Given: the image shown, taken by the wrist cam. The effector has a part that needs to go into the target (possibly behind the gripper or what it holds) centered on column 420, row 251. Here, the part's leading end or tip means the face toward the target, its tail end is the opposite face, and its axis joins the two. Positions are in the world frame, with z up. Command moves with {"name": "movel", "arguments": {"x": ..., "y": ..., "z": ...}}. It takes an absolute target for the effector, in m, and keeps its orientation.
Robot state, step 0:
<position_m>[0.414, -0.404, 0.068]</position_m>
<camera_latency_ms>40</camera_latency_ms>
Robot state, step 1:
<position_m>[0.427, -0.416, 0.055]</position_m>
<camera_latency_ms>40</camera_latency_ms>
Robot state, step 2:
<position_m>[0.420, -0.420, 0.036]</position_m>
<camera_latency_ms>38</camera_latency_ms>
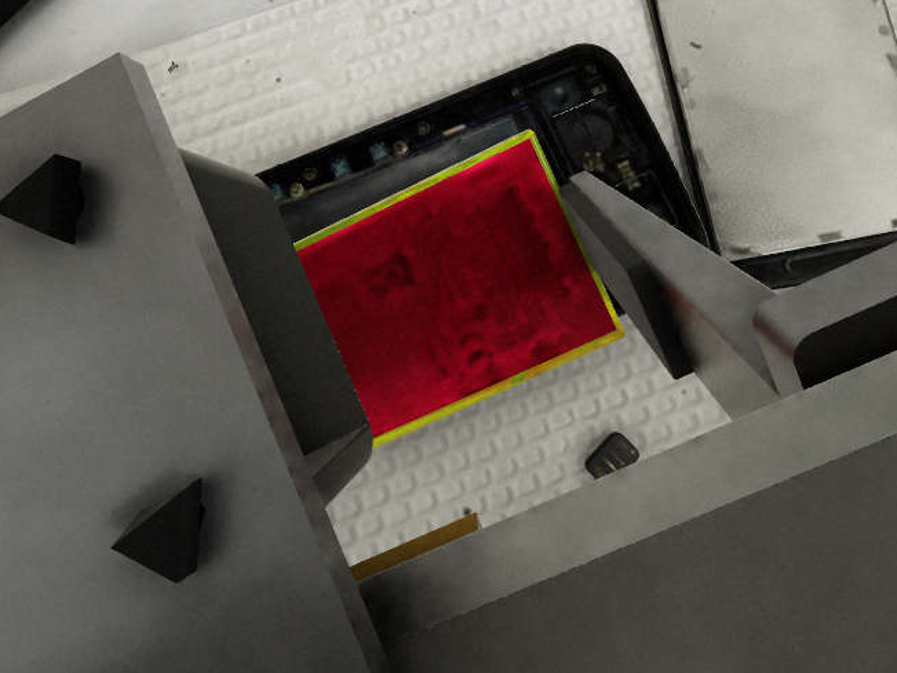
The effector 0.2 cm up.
{"name": "movel", "arguments": {"x": 0.420, "y": -0.420, "z": 0.038}}

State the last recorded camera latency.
38 ms

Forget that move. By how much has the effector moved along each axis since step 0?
[0.006, -0.016, -0.032]
